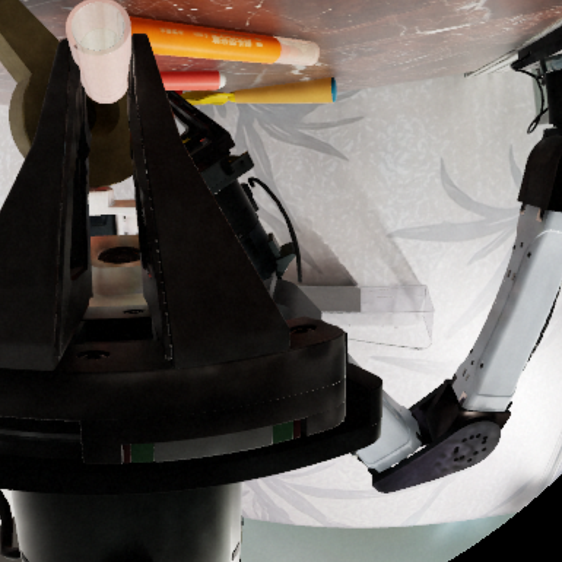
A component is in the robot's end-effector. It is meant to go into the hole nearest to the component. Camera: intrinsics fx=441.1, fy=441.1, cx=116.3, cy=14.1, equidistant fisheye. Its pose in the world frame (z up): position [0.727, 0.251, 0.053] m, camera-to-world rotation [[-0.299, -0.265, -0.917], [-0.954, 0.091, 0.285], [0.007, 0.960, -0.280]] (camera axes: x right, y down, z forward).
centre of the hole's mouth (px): (97, 112)
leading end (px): (105, 80)
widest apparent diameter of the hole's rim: 49 px
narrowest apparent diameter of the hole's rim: 46 px
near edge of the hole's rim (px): (74, 118)
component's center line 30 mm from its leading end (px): (99, 36)
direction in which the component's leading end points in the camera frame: [0.03, 0.47, 0.88]
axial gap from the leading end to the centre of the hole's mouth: 0.9 cm
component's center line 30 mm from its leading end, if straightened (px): (153, 63)
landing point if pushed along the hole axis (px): (94, 84)
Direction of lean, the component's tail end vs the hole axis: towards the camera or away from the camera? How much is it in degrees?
towards, 21°
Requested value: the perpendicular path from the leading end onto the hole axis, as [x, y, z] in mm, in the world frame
[-0.5, -0.6, 8.9]
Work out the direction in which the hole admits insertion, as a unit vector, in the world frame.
[-0.76, 0.65, 0.00]
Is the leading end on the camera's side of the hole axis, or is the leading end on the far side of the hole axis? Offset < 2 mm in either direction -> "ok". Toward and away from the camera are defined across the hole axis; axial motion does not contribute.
ok
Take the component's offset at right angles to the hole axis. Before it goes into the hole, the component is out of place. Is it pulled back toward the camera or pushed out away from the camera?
Pushed out
